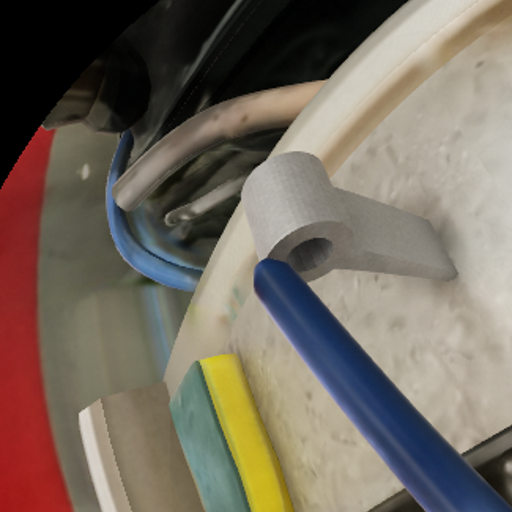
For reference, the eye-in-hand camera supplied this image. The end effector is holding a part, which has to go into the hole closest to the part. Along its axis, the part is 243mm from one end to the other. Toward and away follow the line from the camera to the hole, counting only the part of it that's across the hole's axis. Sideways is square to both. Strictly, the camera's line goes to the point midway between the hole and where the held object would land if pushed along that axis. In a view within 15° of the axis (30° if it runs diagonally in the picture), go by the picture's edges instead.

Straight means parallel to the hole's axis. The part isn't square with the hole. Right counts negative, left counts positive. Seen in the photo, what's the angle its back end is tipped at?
-14°
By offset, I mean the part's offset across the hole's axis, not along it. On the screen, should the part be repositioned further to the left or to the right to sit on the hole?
It should be repositioned further to the right.
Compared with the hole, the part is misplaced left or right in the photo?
Left
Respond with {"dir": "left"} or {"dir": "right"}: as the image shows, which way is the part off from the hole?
{"dir": "left"}
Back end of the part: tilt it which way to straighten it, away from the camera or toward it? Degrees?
Toward the camera, 2°
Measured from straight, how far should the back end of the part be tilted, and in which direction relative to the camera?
2°, toward the camera
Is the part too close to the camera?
Yes.
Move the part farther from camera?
Yes
